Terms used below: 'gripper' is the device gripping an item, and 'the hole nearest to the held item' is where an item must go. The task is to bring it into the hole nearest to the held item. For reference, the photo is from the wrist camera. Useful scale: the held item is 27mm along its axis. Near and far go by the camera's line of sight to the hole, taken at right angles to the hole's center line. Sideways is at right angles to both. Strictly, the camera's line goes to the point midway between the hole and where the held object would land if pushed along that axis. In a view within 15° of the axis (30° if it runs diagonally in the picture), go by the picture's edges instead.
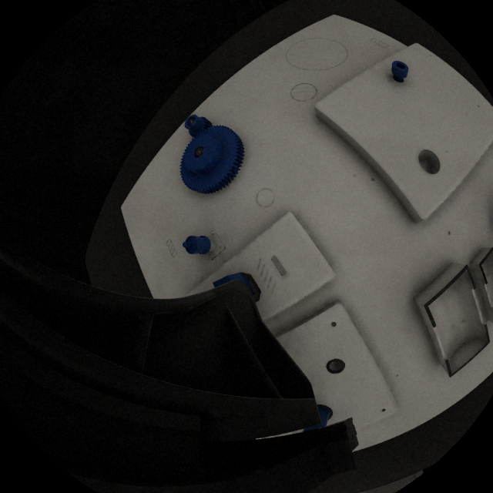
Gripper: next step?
It's lined up and straight, so push it straight in.
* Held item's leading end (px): (246, 287)
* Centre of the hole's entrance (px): (247, 288)
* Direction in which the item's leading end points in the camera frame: [0.42, 0.01, 0.91]
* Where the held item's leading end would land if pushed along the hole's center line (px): (247, 287)
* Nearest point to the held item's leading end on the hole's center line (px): (246, 288)
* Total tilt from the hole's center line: 1.4°
